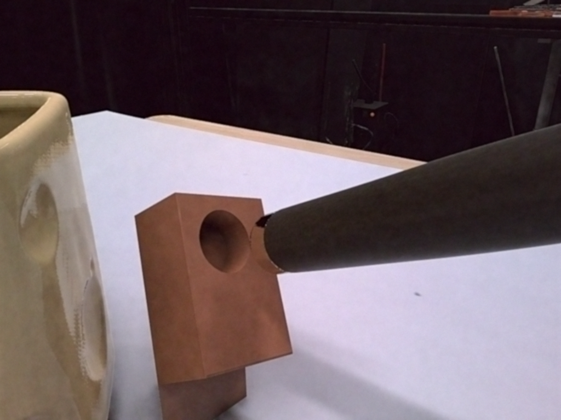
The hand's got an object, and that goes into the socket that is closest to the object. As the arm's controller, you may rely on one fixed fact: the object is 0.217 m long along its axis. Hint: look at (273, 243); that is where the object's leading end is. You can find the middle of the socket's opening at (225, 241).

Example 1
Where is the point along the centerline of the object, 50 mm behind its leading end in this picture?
(397, 211)

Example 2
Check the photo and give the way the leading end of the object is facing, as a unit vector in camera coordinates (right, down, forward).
[-0.56, 0.20, 0.81]

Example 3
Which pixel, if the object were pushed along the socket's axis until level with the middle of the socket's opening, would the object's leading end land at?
(237, 257)

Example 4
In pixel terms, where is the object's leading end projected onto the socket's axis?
(261, 226)

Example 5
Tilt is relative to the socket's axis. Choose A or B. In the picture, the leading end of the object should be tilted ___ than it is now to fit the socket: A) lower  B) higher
A

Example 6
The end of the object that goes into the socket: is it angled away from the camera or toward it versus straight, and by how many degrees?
Away from the camera, 14°

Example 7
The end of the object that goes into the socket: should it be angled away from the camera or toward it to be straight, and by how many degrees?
Toward the camera, 14°

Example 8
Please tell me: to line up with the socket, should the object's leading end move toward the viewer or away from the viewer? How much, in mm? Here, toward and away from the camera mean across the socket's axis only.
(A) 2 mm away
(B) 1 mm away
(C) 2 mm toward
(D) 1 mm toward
C

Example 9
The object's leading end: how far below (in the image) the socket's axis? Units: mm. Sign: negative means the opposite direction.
6
